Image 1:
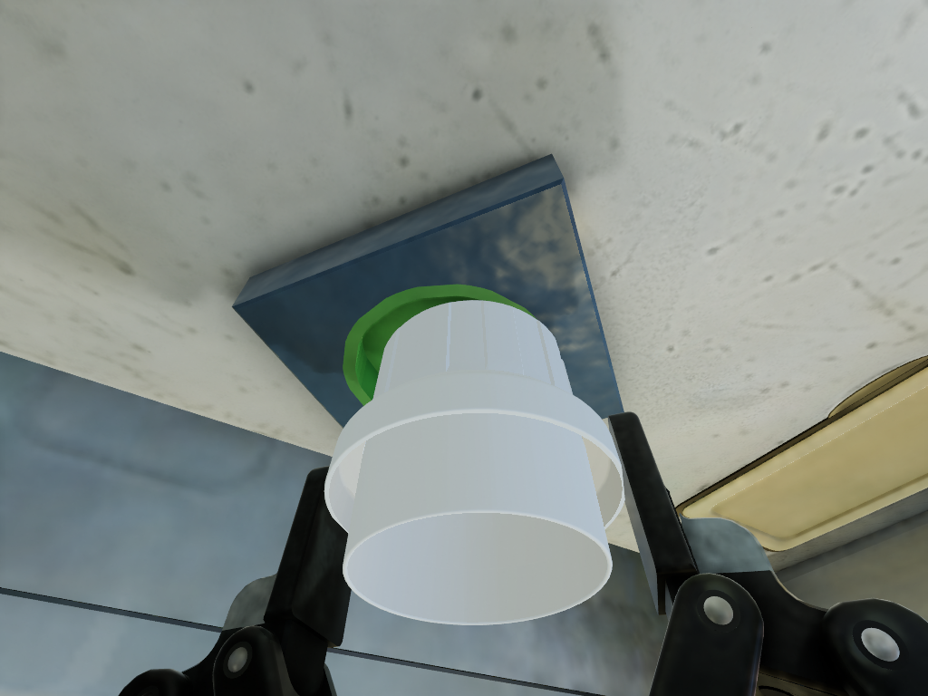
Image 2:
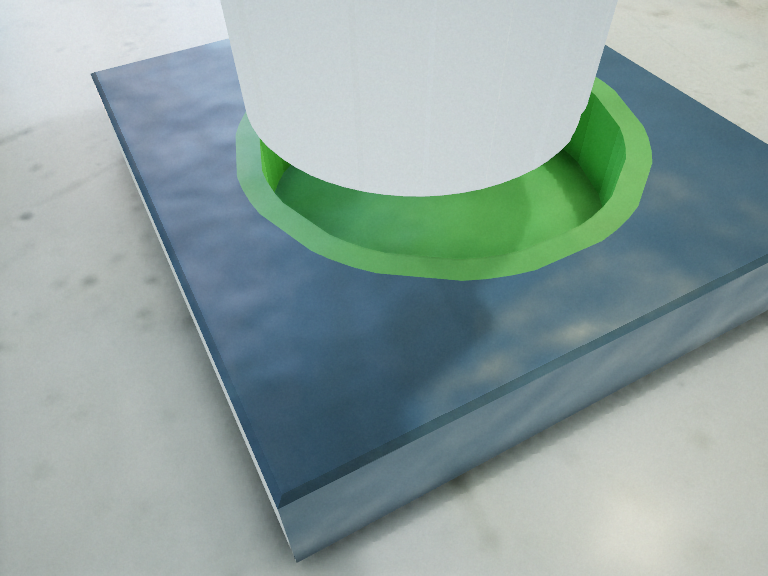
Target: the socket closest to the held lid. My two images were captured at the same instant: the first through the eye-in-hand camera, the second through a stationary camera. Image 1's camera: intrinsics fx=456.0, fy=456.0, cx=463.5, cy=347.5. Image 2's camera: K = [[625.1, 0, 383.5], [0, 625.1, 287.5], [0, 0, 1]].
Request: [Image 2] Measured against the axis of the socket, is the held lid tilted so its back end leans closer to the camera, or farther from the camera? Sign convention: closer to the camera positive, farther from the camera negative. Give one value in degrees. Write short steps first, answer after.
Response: Leading end at (413, 92)
10 mm back along its center line: (415, 37)
If it were straight, that would be at (414, 37)
The difference has a component of 0.4 px closer to the camera
At about 2.92 px/mm, that's 0.4 / 2.92 = 0.1 mm
Its back end leans asin(0.1 / 10) = 1° that way, so its leading end points farther from the camera
Answer: +1
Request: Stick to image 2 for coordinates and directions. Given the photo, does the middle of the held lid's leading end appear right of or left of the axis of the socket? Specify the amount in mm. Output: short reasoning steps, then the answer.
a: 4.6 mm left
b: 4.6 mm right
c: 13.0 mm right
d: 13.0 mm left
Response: Leading end at (413, 92), socket at (439, 130)
Gap along the axis ≈ 3.1 mm
Pushed straight in, it lands at (413, 107)
Its miss has a component of 26.3 px left
Scale that way ≈ 5.72 px/mm
Offset = 26.3 / 5.72 = 4.6 mm
Answer: a
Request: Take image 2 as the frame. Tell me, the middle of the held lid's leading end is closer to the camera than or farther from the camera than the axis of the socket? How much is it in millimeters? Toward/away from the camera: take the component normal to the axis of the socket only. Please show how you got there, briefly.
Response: Image 2: leading end at (413, 92), socket at (439, 130)
Image 1: leading end at (471, 371), socket at (448, 372)
Let g be the gap along the axis, d the offset away from image 2's camera, and s the offset to the right in image 2
s ≈ -4.6 mm
In image 2 it looks 6.4 mm out along the axis: 0.83 g + 0.56 d + 0.01 s = 6.4
In image 1 it looks 7.5 mm across the axis (right is positive): 0.99 d - 0.15 s = 7.5
Solving: g = 3.1 mm, d = 6.9 mm
Answer: 6.9 mm farther
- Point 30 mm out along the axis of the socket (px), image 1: (448, 445)
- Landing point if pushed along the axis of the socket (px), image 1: (471, 364)
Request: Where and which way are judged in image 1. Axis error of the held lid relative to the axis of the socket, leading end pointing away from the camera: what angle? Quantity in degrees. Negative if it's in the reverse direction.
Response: 0
